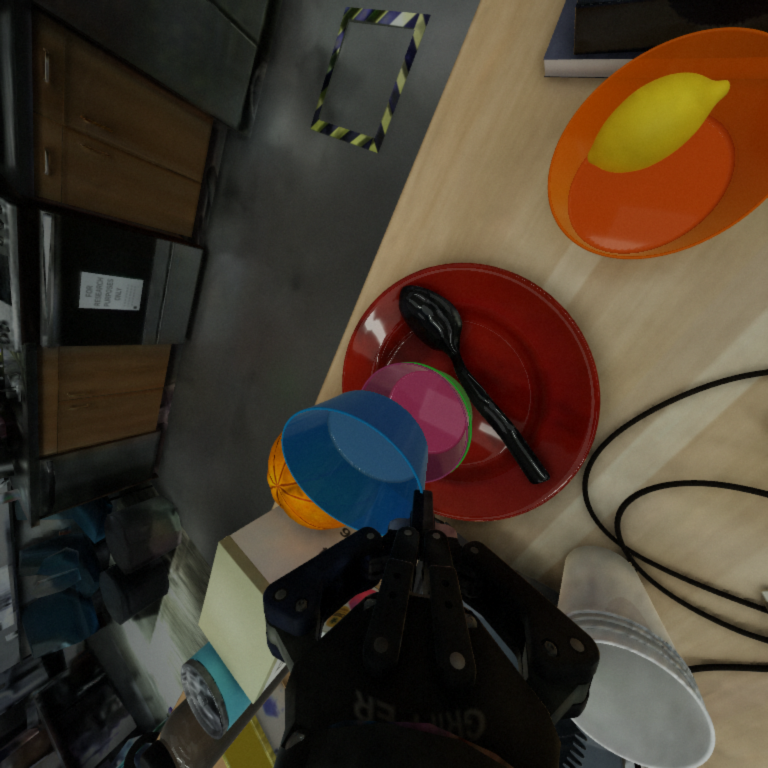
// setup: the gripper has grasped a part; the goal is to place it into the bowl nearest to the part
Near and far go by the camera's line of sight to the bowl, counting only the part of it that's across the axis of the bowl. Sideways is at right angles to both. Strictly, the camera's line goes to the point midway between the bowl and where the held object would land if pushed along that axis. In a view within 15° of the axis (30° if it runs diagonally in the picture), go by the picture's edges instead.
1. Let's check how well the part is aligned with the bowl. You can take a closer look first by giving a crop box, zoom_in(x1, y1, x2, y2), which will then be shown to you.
zoom_in(310, 320, 550, 560)
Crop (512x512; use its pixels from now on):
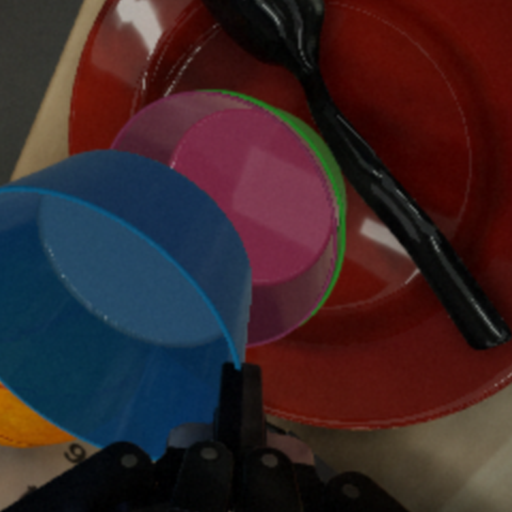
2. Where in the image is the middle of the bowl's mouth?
[205, 221]
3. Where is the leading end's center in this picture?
[139, 251]
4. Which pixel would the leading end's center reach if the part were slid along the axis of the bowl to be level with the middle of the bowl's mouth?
[187, 223]
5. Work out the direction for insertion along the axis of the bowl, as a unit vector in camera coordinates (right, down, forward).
[0.51, -0.15, 0.85]
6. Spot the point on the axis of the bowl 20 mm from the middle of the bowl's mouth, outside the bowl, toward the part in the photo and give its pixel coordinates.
[184, 234]
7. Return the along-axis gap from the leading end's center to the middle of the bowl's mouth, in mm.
42.0 mm
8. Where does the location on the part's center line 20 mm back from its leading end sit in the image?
[115, 283]
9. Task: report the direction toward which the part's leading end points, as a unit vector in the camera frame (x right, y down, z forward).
[0.43, -0.46, 0.78]
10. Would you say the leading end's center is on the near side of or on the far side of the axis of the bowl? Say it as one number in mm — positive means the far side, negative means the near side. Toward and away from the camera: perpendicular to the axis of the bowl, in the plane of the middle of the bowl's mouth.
8.5
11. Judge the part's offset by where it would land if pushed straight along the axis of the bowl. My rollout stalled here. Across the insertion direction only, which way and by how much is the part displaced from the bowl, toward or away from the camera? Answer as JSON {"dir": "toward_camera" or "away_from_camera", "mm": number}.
{"dir": "away_from_camera", "mm": 8.5}
